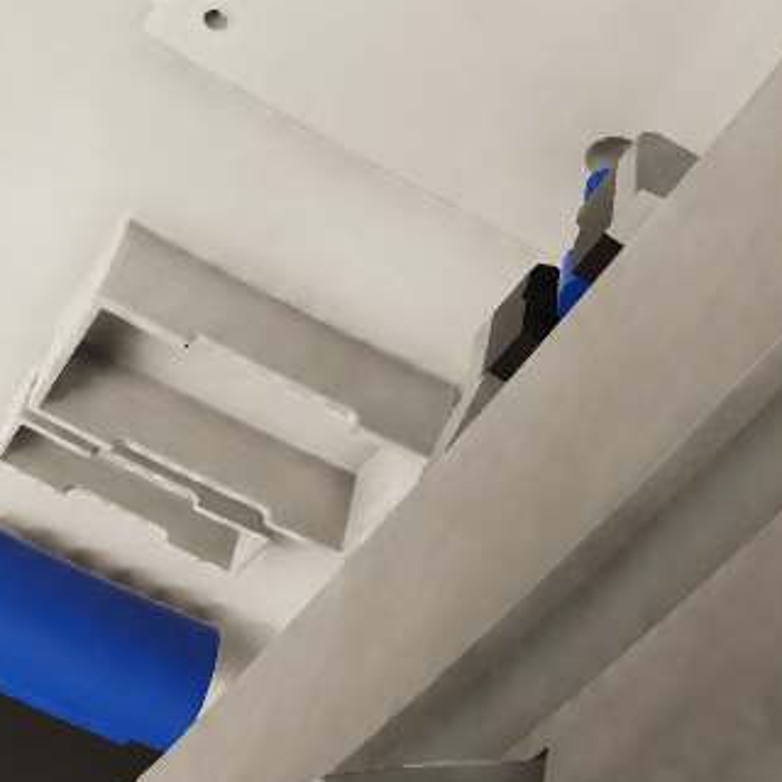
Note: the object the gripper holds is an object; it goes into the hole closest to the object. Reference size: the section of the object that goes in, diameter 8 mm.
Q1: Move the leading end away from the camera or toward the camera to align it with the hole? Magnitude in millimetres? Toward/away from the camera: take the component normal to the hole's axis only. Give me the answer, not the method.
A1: away, 2.0 mm

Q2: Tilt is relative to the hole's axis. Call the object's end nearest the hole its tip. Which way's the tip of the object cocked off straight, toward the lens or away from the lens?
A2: Away

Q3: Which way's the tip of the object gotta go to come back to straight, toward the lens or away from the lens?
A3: Toward

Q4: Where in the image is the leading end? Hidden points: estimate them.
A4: (613, 190)

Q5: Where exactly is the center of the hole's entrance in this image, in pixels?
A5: (615, 160)

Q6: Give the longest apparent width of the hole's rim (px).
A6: 59 px

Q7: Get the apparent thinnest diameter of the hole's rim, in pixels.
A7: 45 px

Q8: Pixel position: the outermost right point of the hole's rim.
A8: (645, 162)

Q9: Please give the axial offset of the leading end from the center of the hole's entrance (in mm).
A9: 9.3 mm

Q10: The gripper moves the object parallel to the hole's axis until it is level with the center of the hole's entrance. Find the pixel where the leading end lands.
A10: (614, 150)
